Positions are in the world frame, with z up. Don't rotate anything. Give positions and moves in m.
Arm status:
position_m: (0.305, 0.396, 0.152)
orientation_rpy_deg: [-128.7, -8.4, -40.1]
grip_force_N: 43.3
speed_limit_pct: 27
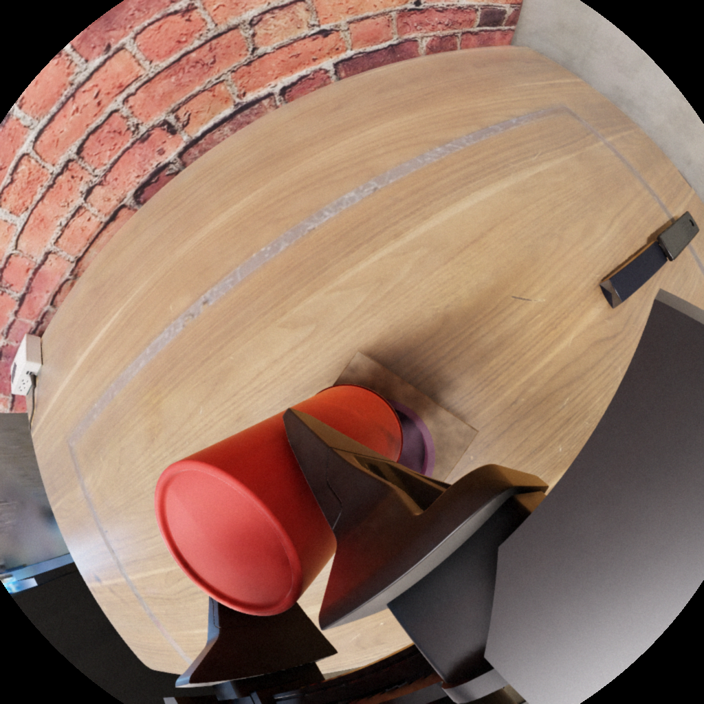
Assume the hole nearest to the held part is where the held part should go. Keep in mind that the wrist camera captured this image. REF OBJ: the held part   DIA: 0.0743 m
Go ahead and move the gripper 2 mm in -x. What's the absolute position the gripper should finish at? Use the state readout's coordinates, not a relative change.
(0.303, 0.396, 0.152)
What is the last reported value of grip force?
43.3 N
